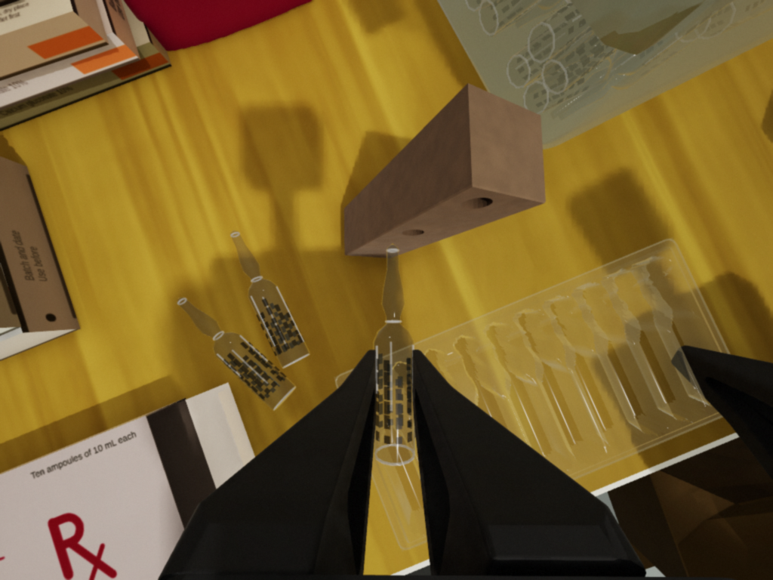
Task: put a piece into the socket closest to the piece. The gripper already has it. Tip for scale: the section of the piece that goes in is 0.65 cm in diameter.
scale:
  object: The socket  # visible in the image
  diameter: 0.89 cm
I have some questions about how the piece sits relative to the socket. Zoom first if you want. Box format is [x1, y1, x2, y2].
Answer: [310, 220, 440, 350]
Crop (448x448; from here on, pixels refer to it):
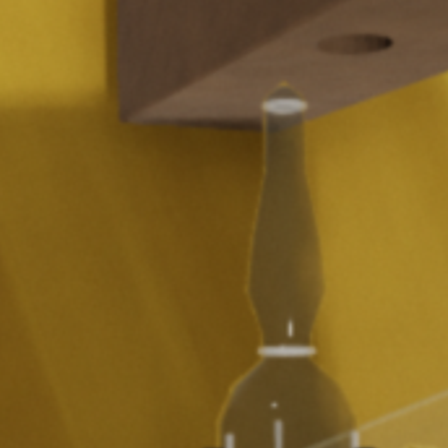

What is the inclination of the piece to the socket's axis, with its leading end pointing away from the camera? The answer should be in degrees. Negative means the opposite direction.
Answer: 1

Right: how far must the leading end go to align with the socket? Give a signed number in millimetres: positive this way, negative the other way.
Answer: 8.2

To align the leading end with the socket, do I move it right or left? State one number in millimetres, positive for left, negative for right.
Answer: -8.2

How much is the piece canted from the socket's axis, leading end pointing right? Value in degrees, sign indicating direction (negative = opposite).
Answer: 1

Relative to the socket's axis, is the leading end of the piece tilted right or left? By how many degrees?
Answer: right, 1°

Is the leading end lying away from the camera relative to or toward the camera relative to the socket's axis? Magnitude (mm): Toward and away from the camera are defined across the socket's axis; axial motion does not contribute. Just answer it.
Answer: away, 4.6 mm

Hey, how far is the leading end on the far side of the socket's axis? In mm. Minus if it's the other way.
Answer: 4.6
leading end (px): (284, 81)
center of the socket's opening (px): (353, 44)
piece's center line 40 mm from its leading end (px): (287, 419)
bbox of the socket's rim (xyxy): [315, 34, 392, 54]
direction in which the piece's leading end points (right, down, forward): [-0.01, -1.00, 0.07]
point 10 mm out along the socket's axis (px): (356, 131)
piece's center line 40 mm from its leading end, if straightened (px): (292, 419)
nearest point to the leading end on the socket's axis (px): (354, 69)
